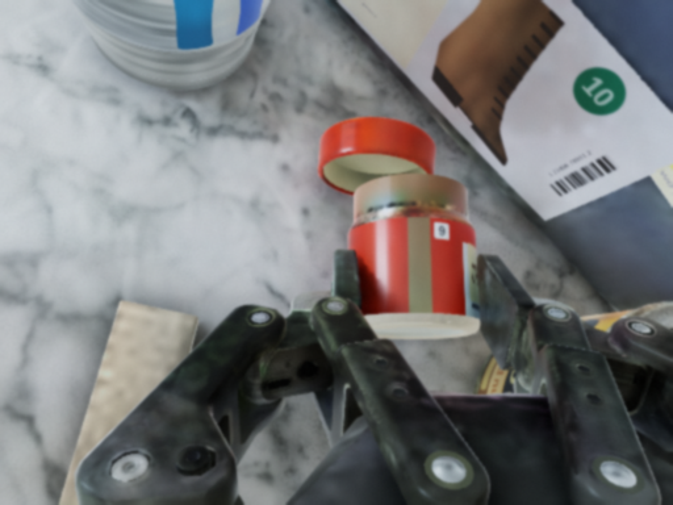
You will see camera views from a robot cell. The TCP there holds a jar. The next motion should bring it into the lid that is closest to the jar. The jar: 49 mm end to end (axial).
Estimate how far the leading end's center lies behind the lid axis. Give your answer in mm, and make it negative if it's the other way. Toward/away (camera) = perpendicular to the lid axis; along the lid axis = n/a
-5
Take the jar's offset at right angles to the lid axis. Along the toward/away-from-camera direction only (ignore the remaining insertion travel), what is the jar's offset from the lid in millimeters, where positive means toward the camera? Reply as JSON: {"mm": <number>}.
{"mm": 5}
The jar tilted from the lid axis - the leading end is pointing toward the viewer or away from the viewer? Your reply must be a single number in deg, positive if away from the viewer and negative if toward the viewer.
-1
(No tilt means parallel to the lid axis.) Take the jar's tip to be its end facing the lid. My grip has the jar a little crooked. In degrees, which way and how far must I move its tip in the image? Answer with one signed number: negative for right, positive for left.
-4°
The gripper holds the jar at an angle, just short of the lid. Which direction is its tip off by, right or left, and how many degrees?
Left, 4 degrees
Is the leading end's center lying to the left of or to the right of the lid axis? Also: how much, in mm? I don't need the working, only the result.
13 mm right
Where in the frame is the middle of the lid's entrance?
[374, 178]
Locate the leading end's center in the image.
[409, 196]
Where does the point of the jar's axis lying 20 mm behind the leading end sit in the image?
[410, 249]
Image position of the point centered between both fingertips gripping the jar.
[411, 273]
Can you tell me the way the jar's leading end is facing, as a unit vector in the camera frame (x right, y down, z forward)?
[0.02, -0.97, 0.25]
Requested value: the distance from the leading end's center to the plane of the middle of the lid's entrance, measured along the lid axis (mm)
8
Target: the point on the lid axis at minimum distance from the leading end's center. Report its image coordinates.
[373, 198]
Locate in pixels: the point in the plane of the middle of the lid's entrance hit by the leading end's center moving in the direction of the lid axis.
[410, 174]
